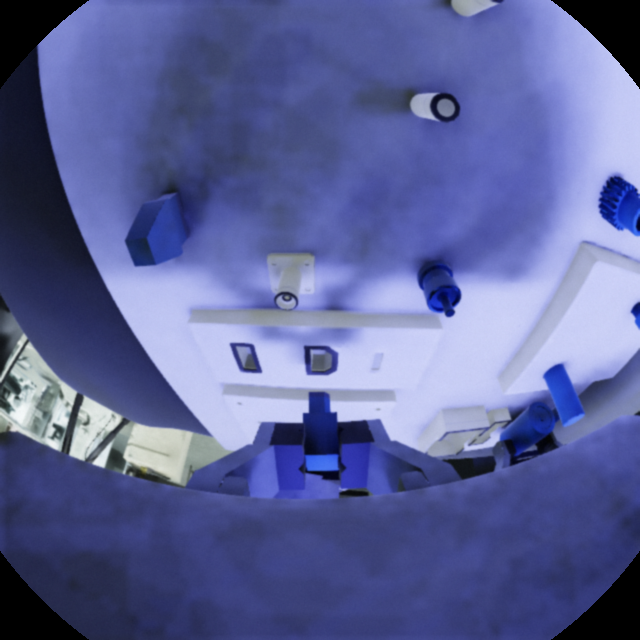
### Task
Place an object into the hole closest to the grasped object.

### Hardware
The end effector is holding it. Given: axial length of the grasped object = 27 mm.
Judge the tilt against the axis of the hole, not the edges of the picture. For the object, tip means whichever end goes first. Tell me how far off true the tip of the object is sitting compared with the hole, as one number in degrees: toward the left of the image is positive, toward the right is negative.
4°
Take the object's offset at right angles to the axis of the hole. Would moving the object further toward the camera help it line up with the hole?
No
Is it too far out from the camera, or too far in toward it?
Too far in toward the camera, 4.6 mm.
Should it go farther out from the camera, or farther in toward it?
Farther out from the camera, 4.6 mm.
